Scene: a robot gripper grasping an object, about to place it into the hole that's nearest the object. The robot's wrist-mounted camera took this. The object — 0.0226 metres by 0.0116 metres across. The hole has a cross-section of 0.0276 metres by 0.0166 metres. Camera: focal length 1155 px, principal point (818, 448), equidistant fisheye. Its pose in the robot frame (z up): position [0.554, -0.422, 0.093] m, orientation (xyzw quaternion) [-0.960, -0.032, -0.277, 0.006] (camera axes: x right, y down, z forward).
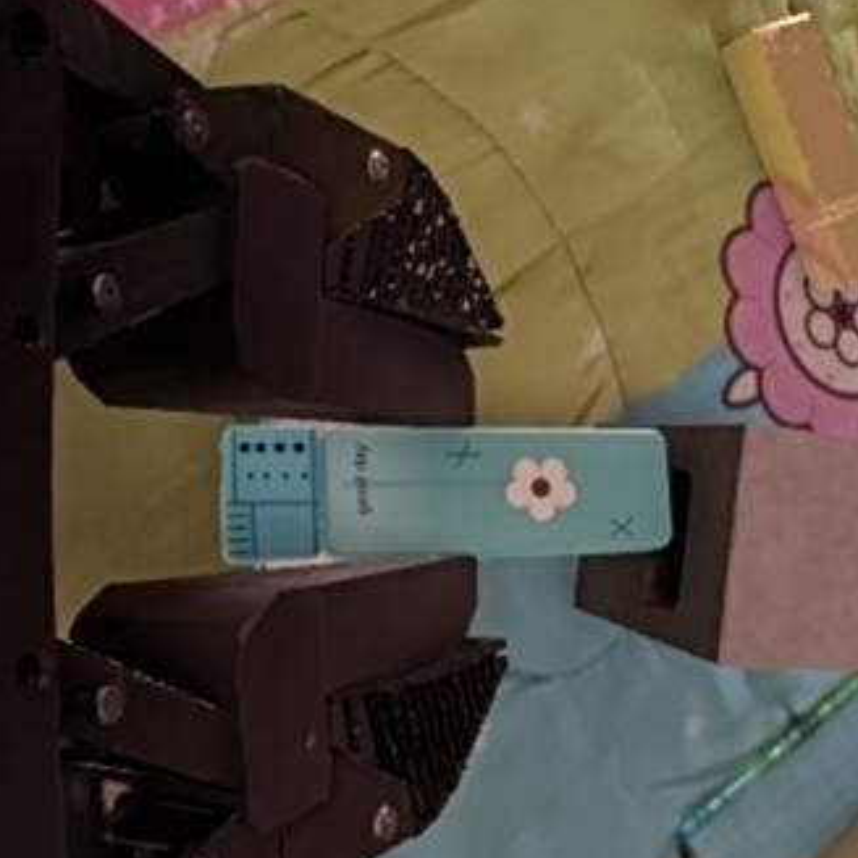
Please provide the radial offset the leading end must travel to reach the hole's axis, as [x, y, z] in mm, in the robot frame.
[-0.6, -9.4, -2.5]

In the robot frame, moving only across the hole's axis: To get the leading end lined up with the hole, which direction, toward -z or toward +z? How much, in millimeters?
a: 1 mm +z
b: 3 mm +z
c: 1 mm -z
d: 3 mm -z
d

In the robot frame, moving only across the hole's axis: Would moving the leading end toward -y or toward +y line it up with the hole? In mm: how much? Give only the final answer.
-y, 9 mm

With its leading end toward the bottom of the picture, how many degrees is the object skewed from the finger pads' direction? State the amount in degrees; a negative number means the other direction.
0

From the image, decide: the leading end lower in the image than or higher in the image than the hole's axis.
higher

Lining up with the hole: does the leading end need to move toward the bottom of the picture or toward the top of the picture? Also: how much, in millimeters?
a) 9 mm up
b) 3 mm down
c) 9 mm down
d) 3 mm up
c

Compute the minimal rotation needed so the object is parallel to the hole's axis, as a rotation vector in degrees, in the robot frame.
[0, 0, -7]

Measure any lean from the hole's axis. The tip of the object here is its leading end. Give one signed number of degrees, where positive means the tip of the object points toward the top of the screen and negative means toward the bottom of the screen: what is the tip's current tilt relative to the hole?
7

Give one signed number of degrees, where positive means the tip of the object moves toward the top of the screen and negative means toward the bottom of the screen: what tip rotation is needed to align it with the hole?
-7

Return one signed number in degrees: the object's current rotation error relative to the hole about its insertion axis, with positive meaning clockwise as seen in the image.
-10

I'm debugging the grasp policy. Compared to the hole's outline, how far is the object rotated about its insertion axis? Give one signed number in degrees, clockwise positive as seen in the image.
-10°

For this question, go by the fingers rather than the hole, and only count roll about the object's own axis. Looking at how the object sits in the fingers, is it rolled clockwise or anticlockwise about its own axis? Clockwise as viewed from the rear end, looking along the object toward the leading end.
anticlockwise

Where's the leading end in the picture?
(661, 489)

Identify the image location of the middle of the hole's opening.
(666, 539)

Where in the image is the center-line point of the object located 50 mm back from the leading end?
(402, 494)

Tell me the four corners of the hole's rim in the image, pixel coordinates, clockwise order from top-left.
(657, 467), (693, 470), (676, 616), (642, 604)

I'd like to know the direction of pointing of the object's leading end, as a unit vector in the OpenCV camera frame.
[0.85, 0.00, 0.53]

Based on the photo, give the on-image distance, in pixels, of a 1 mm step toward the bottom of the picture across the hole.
5.2

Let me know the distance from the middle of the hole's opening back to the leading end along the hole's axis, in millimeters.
4 mm

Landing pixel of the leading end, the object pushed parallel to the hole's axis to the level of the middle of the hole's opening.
(677, 492)

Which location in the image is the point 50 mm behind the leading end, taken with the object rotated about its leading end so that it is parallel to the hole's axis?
(404, 457)
